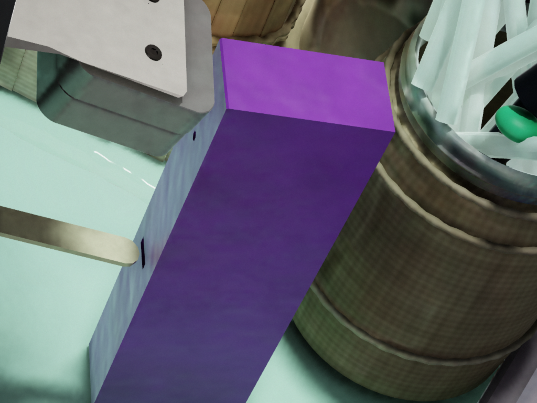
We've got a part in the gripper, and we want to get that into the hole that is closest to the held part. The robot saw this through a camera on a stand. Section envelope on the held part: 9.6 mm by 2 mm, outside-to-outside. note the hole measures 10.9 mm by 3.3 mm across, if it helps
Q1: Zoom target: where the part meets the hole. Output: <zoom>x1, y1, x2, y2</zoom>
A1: <zoom>50, 210, 200, 360</zoom>
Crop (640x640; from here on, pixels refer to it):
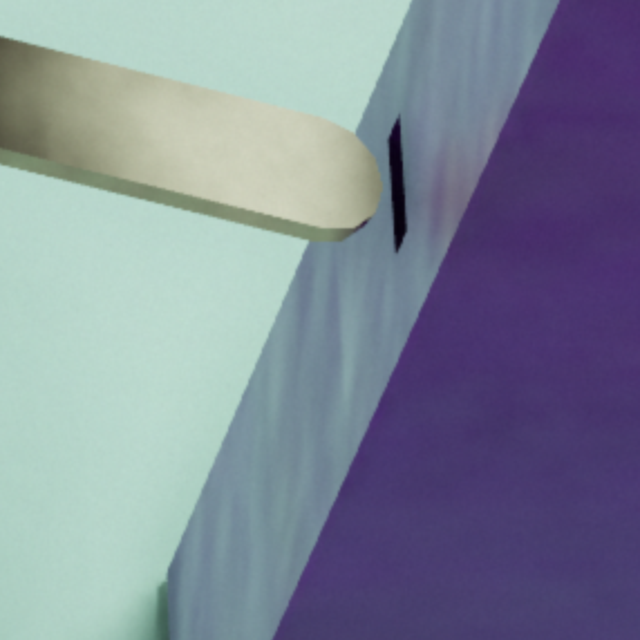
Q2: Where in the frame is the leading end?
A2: (377, 194)
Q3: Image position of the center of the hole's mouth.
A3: (397, 184)
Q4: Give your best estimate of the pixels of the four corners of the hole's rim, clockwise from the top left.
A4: (399, 112), (407, 231), (395, 257), (388, 139)
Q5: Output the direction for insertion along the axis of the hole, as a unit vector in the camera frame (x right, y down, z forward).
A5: [0.95, 0.12, 0.29]
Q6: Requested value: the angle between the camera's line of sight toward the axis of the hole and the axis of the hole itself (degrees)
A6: 76°
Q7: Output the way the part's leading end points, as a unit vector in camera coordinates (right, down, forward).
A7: [0.88, 0.24, 0.41]
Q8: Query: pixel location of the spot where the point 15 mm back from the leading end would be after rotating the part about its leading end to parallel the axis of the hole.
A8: (178, 171)
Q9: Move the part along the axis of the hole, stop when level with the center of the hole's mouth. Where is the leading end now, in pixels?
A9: (406, 197)
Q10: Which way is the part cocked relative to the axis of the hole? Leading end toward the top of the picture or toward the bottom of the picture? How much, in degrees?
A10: Down, 7°
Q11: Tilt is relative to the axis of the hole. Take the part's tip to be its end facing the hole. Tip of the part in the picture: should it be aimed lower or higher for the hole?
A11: higher
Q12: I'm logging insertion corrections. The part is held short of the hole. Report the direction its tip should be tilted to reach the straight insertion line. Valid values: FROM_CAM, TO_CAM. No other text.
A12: TO_CAM
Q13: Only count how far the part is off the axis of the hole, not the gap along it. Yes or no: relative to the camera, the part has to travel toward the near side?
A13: No
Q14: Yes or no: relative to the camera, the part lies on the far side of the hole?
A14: No
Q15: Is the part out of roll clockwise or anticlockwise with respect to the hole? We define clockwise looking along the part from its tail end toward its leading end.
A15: Clockwise
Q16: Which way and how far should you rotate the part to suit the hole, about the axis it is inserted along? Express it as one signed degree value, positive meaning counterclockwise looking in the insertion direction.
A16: +5°
